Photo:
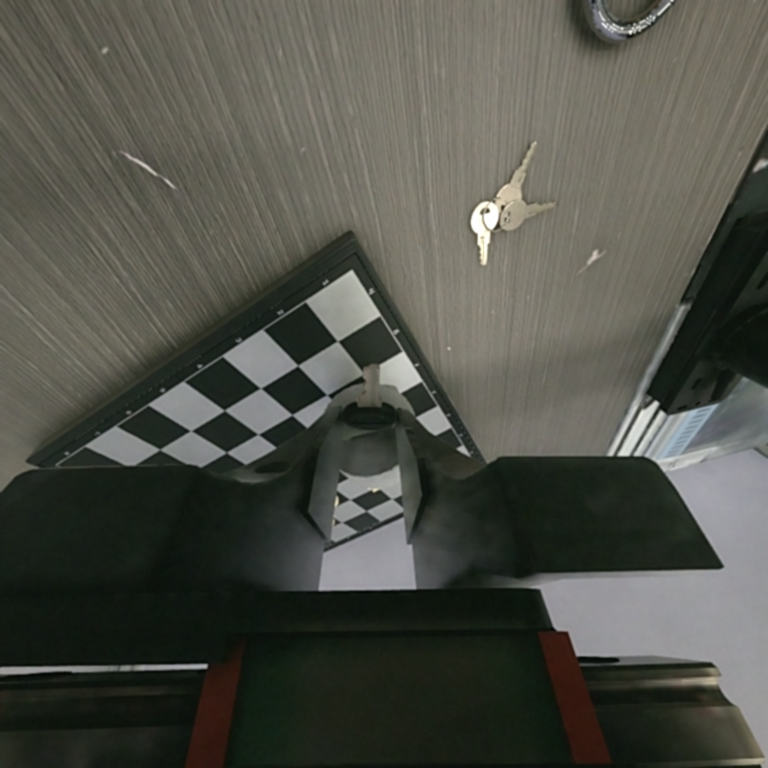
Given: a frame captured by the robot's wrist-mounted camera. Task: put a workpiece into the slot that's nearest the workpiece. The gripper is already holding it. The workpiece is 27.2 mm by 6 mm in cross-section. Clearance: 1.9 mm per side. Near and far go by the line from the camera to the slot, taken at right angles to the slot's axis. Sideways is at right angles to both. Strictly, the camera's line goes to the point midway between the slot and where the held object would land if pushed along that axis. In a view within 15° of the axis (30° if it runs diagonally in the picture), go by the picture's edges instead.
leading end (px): (369, 425)
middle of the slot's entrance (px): (367, 426)
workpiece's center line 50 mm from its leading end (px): (369, 383)
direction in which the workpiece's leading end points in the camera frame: [-0.05, 0.44, 0.89]
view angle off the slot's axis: 20°
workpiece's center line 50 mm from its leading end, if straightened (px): (353, 384)
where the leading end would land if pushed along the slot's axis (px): (369, 426)
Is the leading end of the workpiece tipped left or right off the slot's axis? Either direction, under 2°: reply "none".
left
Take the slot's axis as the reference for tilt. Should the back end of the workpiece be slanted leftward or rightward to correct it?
It should be slanted leftward.
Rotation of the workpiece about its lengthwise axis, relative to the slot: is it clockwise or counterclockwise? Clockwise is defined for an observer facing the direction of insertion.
clockwise
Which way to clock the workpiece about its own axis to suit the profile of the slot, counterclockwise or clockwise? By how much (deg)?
counterclockwise, 11°
